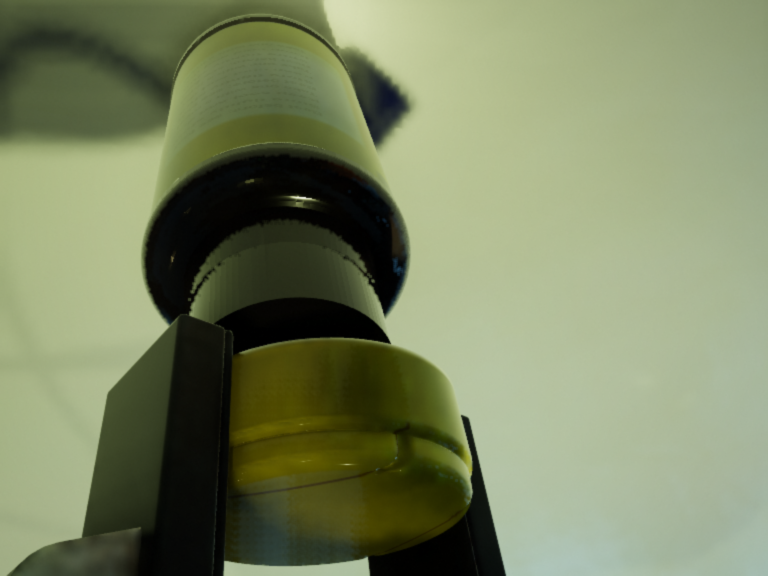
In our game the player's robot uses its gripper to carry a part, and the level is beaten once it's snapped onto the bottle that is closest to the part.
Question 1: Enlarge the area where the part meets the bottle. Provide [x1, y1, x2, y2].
[100, 106, 570, 576]
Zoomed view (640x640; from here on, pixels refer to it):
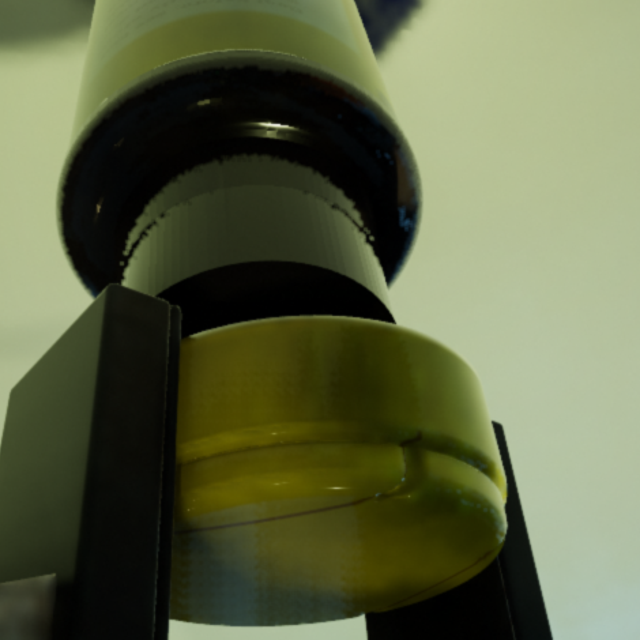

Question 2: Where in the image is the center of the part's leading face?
(298, 419)

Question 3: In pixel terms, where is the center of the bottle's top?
(261, 371)

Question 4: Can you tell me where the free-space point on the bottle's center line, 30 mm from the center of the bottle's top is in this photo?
(281, 622)

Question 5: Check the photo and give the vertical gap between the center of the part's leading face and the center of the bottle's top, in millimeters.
8.3

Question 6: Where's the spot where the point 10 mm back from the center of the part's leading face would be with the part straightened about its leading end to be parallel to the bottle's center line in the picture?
(307, 499)

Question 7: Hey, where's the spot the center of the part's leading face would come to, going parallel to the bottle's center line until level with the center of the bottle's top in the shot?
(291, 363)

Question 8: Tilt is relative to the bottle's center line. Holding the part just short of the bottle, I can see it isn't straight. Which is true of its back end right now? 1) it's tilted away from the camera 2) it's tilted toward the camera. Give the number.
1

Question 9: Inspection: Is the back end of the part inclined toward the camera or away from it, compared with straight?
The back end is inclined 13° away from the camera.

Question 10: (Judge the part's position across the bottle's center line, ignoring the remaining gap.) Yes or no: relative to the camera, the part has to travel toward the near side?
No

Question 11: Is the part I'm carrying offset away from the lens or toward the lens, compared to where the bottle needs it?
It's offset toward the lens.

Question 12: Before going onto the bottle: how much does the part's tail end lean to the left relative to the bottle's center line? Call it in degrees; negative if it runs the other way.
3

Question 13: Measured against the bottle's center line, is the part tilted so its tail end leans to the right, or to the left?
left

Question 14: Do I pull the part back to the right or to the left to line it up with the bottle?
left

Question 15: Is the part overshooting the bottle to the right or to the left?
right
